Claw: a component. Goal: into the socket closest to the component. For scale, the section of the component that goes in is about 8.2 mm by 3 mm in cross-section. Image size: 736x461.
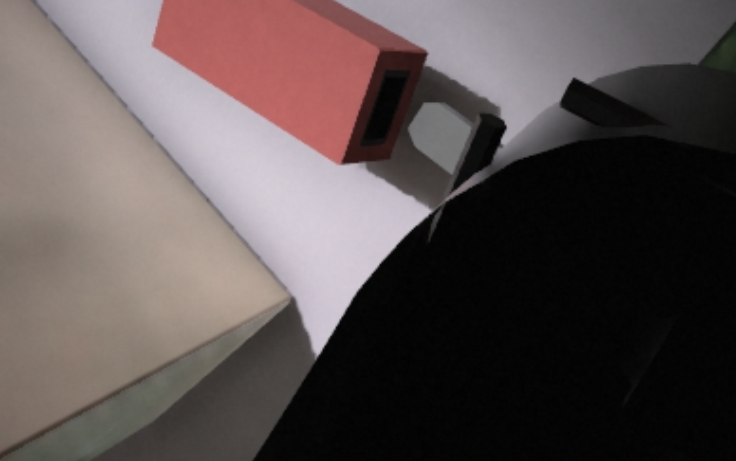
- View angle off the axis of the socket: 57.8°
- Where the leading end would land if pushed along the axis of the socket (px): (390, 99)
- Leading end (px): (418, 115)
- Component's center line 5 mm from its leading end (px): (441, 133)
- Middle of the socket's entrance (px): (385, 108)
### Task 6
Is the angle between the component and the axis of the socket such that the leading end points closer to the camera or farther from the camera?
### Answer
Closer
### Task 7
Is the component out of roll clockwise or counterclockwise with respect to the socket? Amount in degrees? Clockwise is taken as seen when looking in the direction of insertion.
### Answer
Clockwise, 3.5°
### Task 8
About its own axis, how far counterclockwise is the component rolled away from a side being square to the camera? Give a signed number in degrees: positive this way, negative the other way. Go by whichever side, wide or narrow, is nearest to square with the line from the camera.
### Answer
17.6
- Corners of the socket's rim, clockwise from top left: (385, 76), (406, 77), (384, 138), (363, 140)
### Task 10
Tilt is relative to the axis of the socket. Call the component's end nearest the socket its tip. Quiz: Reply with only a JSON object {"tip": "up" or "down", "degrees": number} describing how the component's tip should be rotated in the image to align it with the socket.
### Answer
{"tip": "down", "degrees": 6.1}
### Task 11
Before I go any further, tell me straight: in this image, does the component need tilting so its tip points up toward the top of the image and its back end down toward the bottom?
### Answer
No
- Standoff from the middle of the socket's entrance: 6 mm
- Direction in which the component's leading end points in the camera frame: [-0.75, -0.59, 0.31]
